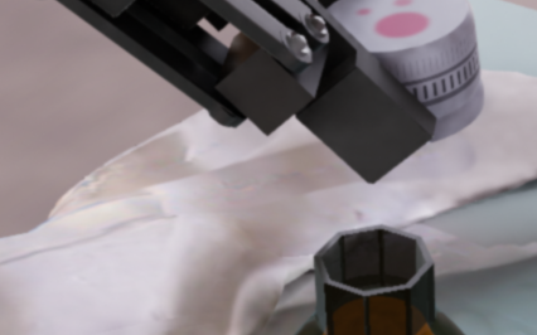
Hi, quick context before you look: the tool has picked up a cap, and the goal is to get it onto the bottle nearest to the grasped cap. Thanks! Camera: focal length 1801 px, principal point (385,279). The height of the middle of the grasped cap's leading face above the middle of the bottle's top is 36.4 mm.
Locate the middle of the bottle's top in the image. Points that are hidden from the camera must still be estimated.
(372,259)
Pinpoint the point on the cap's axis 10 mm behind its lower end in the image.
(398,58)
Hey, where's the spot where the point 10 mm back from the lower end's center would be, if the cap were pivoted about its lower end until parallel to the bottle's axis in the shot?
(403,59)
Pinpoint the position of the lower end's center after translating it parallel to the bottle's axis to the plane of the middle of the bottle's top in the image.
(409,267)
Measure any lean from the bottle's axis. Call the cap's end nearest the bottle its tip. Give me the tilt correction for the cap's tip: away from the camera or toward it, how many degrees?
Away from the camera, 2°
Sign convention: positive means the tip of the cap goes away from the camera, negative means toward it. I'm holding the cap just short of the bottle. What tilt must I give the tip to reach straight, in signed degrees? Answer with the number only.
2
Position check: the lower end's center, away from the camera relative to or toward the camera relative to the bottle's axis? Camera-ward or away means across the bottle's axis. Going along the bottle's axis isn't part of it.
Toward
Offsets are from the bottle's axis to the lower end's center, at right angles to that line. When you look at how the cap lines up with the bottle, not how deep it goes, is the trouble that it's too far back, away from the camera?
No
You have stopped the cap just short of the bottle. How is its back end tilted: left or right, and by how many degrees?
Left, 5°
